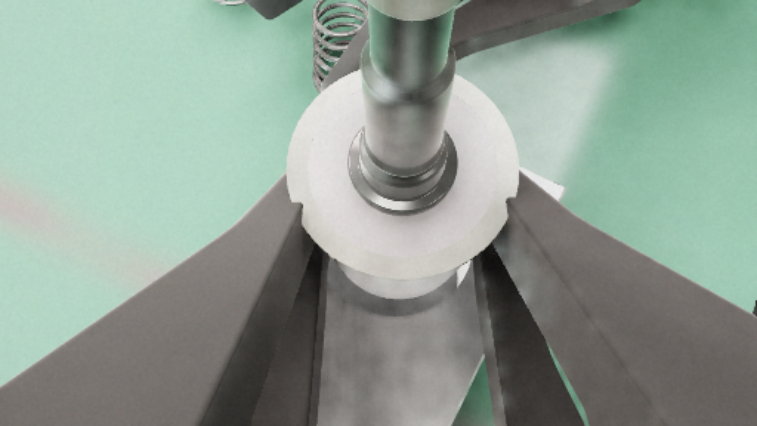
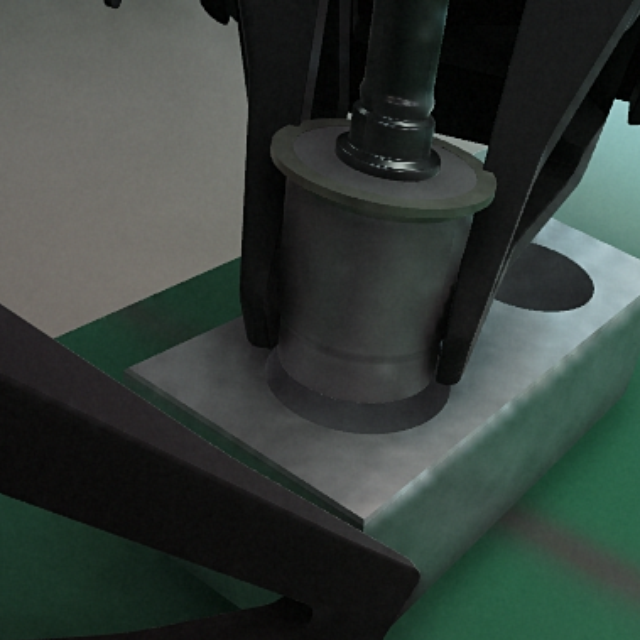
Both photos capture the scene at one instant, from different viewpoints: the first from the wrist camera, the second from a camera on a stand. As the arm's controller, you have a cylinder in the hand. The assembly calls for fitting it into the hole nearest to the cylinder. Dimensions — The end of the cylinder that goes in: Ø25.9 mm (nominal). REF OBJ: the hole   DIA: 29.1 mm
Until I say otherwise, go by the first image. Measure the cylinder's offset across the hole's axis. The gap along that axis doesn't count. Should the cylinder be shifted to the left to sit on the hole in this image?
Yes
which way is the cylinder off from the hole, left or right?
right
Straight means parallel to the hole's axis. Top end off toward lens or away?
toward
